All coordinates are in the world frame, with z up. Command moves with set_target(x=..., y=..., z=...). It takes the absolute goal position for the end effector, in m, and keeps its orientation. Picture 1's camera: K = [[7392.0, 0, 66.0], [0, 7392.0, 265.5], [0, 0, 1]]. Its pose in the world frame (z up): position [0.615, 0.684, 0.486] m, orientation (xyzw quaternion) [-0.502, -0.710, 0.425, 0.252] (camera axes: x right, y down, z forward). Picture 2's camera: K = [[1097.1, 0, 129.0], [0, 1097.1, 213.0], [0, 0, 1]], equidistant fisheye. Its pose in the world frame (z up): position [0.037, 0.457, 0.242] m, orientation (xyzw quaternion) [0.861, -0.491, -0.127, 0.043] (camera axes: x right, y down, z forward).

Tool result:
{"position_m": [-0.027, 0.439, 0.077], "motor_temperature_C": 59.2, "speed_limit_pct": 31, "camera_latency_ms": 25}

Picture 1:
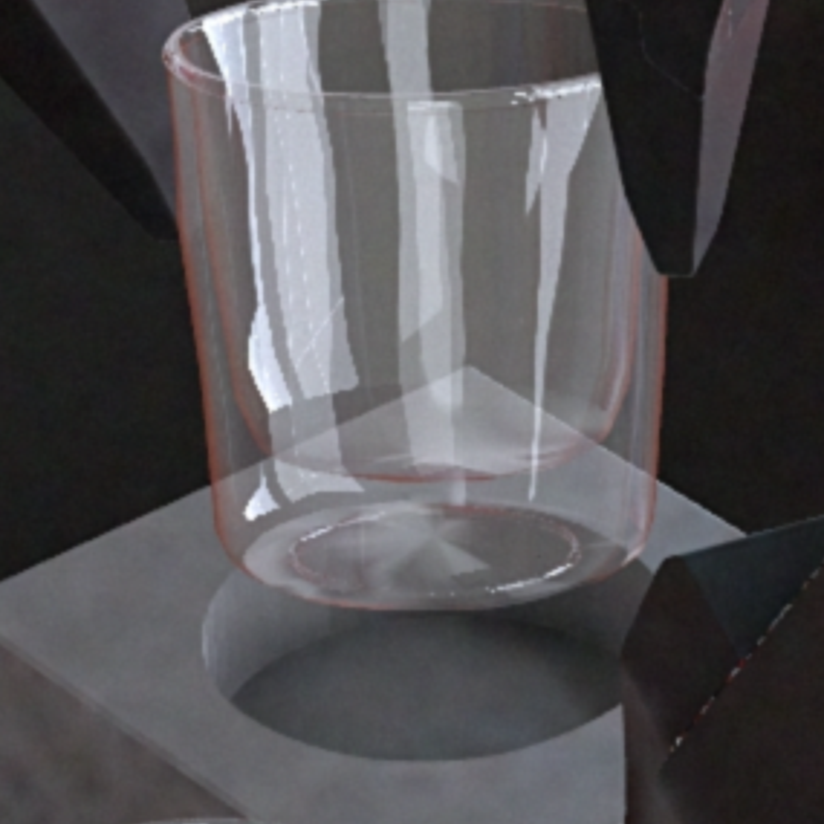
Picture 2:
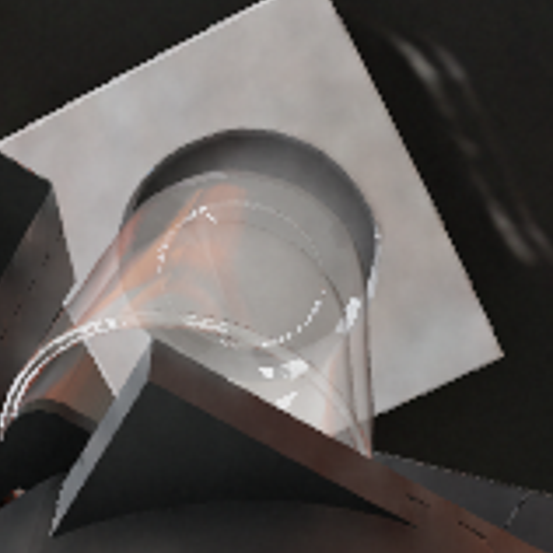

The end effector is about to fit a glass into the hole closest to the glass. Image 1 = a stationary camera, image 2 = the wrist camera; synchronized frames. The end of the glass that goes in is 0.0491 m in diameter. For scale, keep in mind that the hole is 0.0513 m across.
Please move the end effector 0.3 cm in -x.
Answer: set_target(x=-0.030, y=0.439, z=0.077)
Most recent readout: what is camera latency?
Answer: 25 ms
